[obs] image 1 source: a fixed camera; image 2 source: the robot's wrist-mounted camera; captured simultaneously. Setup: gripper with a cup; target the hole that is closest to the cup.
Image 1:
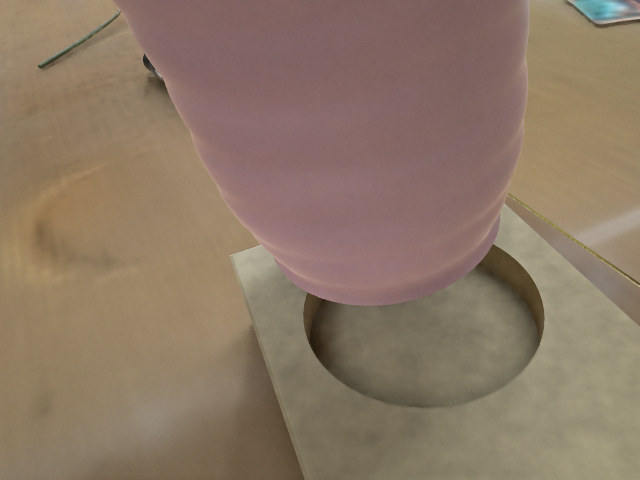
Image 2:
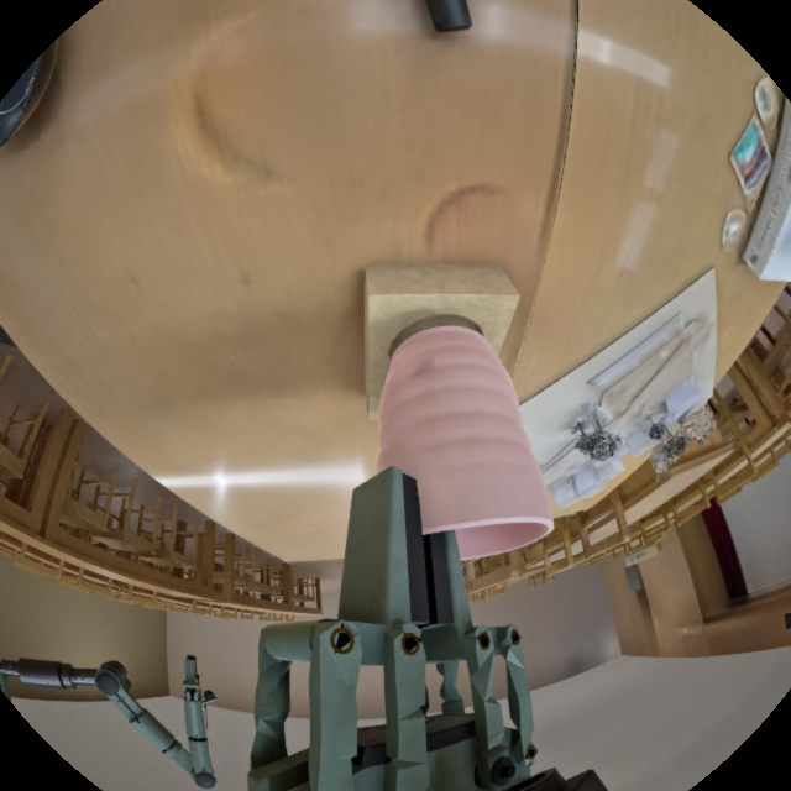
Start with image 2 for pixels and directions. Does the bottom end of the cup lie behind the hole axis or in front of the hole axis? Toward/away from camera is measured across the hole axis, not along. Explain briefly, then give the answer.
Image 2: leading end at (442, 363), hole at (437, 353)
Image 1: leading end at (381, 220), hole at (418, 302)
Let g be the gap along the axis, d the offset away from image 2's camera, and s the offset to the right in image 2
s ≈ 1.0 mm
In image 2 it looks 6.3 mm out along the axis: 0.73 g + 0.68 d = 6.3
In image 1 it looks 21.6 mm out along the axis: 0.66 g - 0.52 d + 0.54 s = 21.6
Solving: g = 21.2 mm, d = -13.5 mm
Answer: In front
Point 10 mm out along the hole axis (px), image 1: (417, 277)
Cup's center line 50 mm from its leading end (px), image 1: (349, 38)
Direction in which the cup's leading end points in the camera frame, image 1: [0.21, 0.71, 0.67]
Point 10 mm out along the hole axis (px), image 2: (440, 364)
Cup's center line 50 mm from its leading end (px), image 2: (455, 440)
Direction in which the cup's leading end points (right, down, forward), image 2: [-0.05, -0.80, 0.60]
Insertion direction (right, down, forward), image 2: [-0.13, -0.79, 0.61]
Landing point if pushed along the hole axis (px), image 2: (434, 338)
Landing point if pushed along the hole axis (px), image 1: (385, 276)
